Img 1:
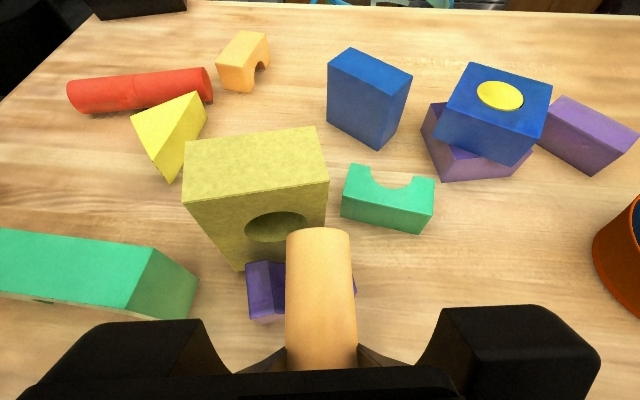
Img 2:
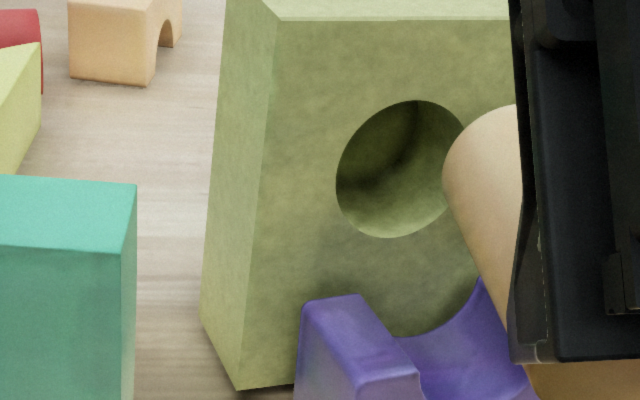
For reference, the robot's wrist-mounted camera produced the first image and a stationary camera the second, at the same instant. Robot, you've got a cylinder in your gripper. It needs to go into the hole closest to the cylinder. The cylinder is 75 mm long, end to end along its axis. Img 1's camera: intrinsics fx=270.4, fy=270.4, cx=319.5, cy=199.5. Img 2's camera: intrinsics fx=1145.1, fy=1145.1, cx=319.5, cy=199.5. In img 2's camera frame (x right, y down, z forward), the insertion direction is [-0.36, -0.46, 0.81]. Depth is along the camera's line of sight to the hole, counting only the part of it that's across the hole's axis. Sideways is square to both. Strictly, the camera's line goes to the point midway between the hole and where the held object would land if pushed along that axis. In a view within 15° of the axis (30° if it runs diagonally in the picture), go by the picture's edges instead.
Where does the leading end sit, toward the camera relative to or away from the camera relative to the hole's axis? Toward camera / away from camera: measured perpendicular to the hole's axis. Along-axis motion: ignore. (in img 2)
Away
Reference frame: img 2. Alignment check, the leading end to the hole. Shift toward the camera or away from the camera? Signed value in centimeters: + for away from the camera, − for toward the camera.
-1.4
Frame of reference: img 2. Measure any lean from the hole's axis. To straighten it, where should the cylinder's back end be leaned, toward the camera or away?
It should be leaned away from the camera.
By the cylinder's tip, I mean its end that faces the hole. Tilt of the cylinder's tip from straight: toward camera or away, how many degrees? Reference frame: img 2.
Away, 3°
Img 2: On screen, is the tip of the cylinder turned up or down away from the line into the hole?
up
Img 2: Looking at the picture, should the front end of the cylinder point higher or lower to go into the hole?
lower
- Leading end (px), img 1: (317, 236)
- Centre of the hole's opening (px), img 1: (276, 228)
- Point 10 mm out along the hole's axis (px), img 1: (278, 242)
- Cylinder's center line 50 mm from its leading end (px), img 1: (319, 326)
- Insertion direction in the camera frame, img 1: [-0.21, -0.84, 0.51]
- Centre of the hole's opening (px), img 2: (403, 171)
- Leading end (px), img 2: (507, 165)
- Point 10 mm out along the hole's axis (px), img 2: (418, 187)
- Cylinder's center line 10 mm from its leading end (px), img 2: (519, 186)
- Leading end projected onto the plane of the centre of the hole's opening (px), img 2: (483, 143)
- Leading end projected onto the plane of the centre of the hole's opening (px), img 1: (312, 216)
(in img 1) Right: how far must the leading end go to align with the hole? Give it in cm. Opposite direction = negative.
-2.4
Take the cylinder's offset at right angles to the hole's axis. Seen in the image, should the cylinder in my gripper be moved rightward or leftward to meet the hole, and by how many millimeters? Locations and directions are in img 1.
Leftward, 24 mm
